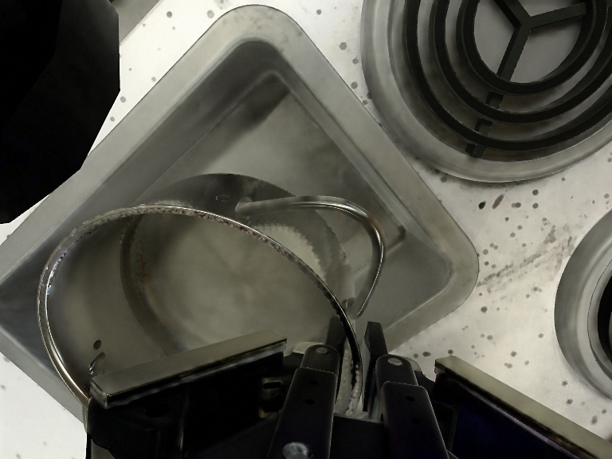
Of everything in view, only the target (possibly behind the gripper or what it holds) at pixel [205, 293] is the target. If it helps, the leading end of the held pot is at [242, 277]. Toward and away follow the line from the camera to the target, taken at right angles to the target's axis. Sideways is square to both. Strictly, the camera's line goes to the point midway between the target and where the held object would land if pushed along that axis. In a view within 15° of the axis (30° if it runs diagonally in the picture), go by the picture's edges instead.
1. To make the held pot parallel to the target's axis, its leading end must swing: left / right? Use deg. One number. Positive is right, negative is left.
-1
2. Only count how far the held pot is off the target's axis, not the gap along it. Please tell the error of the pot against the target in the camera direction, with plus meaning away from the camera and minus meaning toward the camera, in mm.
-24 mm
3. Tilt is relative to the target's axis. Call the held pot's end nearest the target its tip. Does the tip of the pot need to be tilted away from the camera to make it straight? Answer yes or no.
yes
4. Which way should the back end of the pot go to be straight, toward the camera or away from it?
Toward the camera, by 10°.
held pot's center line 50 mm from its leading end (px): [205, 341]
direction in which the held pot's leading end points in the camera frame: [0.16, -0.42, 0.89]
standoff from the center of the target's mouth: 8 mm
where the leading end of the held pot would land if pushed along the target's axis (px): [245, 271]
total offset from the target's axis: 27 mm
